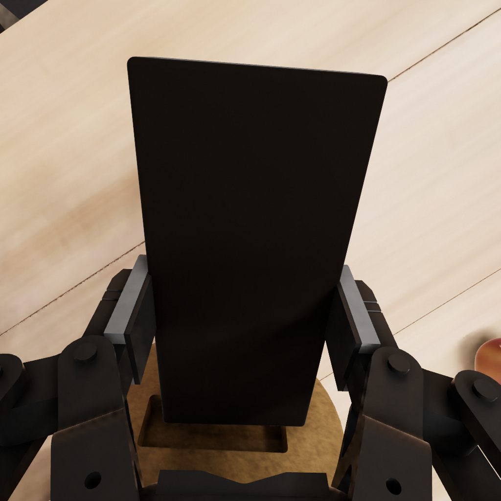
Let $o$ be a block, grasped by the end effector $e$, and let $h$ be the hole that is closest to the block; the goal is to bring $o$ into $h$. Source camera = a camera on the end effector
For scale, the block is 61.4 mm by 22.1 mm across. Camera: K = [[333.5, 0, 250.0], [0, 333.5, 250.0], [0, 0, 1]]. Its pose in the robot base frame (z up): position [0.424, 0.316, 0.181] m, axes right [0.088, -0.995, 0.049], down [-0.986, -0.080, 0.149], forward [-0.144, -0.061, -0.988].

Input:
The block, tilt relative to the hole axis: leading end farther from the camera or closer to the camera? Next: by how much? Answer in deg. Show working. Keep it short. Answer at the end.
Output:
Leading end at [235, 403]
50 mm back along its center line: [240, 321]
If it were straight, that would be at [245, 322]
The difference has a component of 1.2 px farther from the camera
At about 1.81 px/mm, that's 1.2 / 1.81 = 0.7 mm
Its rear end leans asin(0.7 / 50) = 1° that way, so its leading end points closer to the camera
Final answer: closer, 1°
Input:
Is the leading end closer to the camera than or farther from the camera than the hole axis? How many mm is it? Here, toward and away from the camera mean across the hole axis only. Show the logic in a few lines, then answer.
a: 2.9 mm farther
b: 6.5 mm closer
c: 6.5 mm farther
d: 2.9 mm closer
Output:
Leading end at [235, 403], hole at [215, 422]
Gap along the axis ≈ 4.8 mm
Pushed straight in, it lands at [234, 410]
Its miss has a component of 13.3 px farther from the camera
Scale that way ≈ 2.05 px/mm
Offset = 13.3 / 2.05 = 6.5 mm
Final answer: c
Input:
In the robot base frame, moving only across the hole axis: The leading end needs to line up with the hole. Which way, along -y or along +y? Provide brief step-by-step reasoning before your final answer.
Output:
Move right ≈ -8.0 mm, along [-0.02, -1.00, 0.04]
Move farther from the camera ≈ -6.5 mm, along [0.38, -0.04, -0.92]
y: -8.0 × -1.0 + -6.5 × -0.04 = 8.3 mm
Final answer: +y
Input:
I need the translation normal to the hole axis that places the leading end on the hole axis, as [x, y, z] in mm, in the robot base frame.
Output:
[-2.3, 8.3, 5.7]
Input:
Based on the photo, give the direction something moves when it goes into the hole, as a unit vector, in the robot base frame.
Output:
[-0.93, 0.00, -0.38]
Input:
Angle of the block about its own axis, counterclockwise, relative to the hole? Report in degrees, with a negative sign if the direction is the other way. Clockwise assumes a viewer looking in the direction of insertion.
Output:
0
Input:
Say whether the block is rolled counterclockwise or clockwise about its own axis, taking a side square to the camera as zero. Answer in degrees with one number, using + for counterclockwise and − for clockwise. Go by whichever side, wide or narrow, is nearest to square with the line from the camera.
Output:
2
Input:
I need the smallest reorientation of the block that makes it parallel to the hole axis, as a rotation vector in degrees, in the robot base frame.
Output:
[1, -1, -2]
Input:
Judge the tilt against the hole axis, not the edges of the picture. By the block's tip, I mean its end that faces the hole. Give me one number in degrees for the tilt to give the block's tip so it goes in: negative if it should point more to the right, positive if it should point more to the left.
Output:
+2°
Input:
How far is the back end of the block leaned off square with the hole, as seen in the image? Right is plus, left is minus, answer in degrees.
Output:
-2°
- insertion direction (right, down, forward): [-0.10, 0.86, 0.51]
